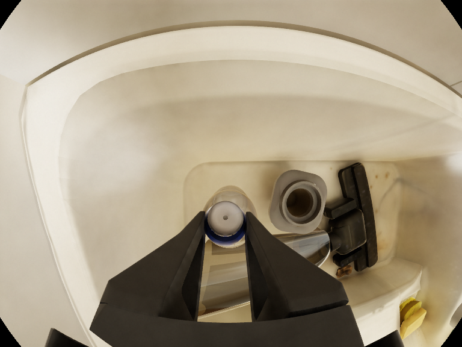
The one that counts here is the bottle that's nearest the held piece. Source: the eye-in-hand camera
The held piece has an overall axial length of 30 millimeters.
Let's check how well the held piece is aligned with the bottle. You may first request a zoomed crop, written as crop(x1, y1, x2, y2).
crop(170, 180, 270, 280)
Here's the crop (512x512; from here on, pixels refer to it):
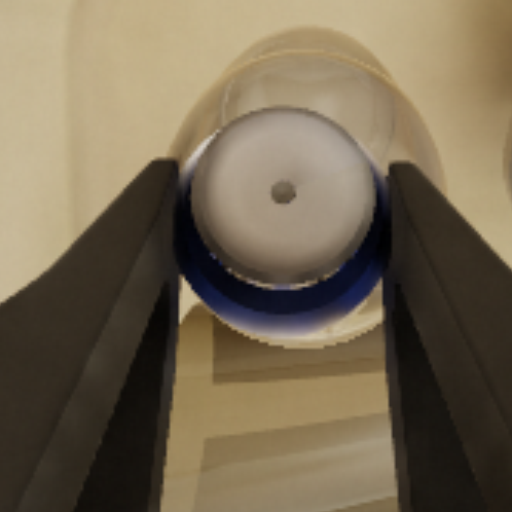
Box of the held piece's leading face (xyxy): [180, 138, 384, 337]
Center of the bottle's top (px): (299, 281)
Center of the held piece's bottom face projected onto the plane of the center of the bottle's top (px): (285, 208)
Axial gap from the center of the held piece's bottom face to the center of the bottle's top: 15.8 mm
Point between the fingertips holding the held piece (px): (282, 198)
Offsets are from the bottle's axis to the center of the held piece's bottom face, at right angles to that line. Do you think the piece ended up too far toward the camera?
Yes
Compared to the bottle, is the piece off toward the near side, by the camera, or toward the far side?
Toward the near side, 10.9 mm.
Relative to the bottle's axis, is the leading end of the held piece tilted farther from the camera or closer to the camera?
Farther
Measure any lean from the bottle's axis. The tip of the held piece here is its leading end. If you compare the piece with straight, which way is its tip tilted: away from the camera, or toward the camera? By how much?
Away from the camera, 23.5 degrees
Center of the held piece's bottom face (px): (282, 236)
